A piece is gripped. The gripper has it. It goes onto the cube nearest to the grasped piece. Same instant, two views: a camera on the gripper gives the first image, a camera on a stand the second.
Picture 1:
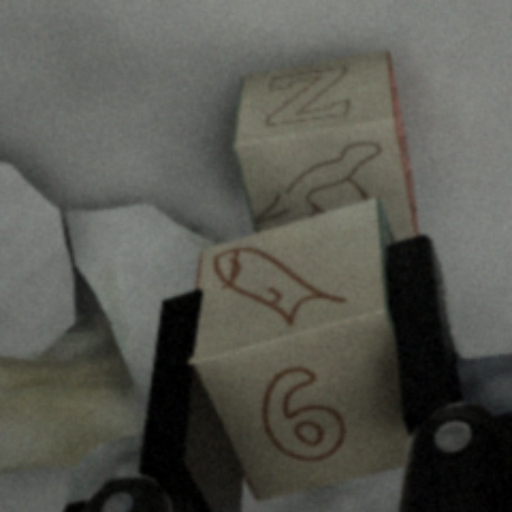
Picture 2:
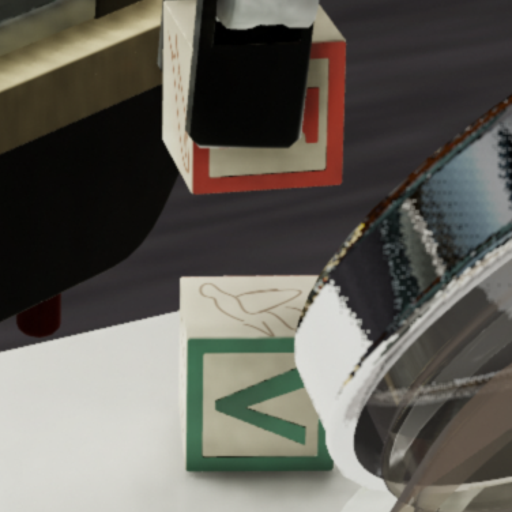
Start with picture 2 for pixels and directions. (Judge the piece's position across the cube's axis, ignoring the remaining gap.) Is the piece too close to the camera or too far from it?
Too close

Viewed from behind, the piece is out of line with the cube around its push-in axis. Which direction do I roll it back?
Clockwise

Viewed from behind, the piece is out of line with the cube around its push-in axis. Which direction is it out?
Counterclockwise

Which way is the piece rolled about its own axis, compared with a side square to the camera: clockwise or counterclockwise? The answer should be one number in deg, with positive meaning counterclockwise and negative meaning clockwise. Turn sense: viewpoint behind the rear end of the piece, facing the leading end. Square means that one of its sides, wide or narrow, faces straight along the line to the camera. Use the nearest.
13

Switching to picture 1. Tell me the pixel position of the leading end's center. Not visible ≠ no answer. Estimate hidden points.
(319, 293)

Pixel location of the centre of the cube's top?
(329, 200)

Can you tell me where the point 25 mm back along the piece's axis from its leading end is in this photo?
(318, 393)

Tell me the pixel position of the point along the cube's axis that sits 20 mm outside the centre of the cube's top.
(328, 262)

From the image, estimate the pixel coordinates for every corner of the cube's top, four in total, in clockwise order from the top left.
(230, 145), (397, 117), (421, 253), (265, 277)

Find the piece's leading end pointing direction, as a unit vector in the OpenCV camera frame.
[0.11, -0.55, 0.83]

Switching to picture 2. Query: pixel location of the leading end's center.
(250, 162)

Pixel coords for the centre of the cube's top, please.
(257, 305)

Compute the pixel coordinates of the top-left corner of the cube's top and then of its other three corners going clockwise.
(179, 275), (325, 274), (338, 337), (185, 338)

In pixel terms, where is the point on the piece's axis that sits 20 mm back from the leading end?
(252, 66)

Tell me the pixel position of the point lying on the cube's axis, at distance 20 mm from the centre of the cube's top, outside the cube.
(258, 213)

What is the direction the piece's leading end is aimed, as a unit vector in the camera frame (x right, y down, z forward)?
[0.02, 0.92, 0.38]

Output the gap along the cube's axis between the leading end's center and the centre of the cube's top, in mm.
31.4 mm

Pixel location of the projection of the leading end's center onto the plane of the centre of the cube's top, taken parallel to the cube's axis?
(248, 308)

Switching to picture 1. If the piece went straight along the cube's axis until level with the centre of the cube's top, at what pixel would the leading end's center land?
(320, 193)

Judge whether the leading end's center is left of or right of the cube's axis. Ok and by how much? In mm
left, 1.6 mm

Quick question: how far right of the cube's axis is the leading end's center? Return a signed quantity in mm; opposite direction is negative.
-1.6
